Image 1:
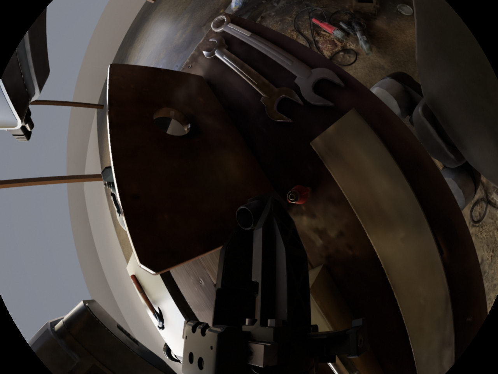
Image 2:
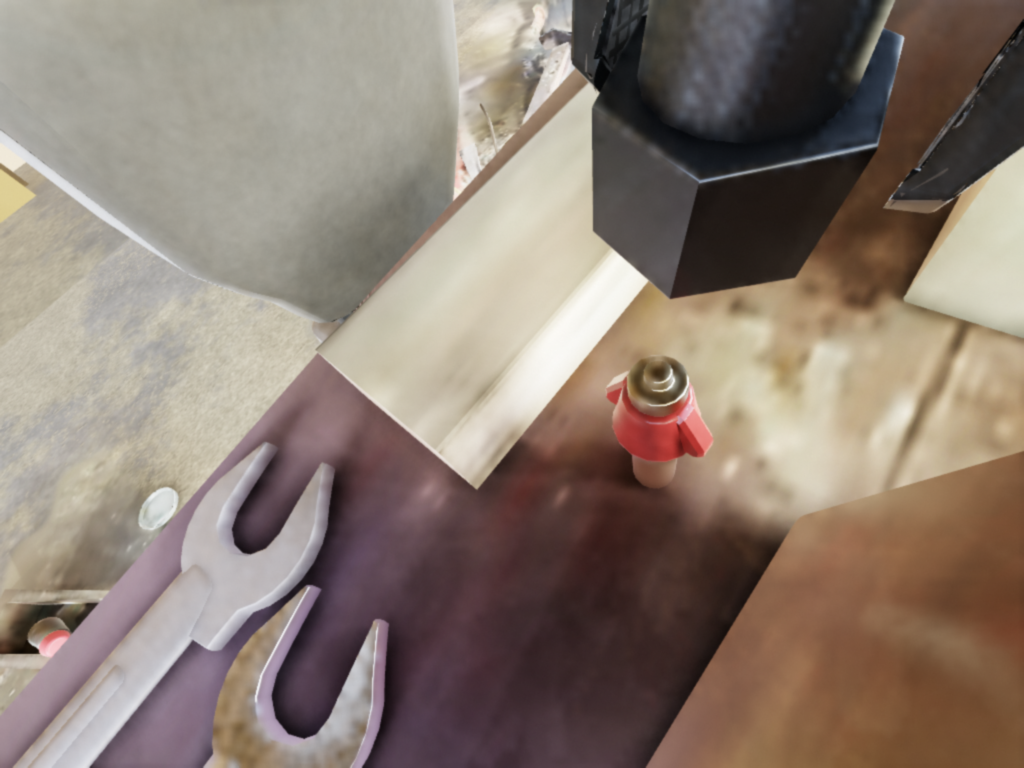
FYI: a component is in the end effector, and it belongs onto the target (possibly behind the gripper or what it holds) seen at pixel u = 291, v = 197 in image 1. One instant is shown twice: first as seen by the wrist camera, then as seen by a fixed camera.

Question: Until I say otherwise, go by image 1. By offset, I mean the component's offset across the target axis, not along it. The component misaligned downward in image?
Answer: Yes
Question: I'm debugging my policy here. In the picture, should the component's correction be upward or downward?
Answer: Upward
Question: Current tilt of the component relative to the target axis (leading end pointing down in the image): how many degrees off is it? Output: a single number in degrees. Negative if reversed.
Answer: 0
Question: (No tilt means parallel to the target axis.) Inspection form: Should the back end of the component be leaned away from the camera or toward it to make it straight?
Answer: The back end should be leaned 7° toward the camera.
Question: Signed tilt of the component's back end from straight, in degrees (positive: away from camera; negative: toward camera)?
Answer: +7°
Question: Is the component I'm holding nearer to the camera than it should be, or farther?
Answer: It's farther than it should be.
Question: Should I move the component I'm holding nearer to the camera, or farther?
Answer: I should move it nearer.
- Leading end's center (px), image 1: [273, 208]
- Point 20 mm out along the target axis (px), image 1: [281, 200]
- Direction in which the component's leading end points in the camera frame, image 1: [0.66, -0.11, 0.74]
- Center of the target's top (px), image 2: [658, 370]
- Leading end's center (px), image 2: [702, 213]
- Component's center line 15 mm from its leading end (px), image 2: [740, 82]
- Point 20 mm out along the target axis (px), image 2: [661, 297]
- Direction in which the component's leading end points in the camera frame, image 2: [0.17, 0.40, 0.90]
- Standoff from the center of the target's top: 3.34 cm
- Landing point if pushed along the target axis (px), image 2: [682, 365]
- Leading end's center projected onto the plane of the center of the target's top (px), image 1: [290, 201]
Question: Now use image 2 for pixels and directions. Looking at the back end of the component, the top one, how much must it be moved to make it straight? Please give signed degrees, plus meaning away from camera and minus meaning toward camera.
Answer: +5°
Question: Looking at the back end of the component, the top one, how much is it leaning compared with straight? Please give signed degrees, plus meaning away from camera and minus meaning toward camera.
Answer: -5°
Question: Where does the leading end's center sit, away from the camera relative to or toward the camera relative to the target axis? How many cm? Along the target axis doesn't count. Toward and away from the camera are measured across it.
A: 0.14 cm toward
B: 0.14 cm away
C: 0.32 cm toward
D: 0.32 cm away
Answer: B
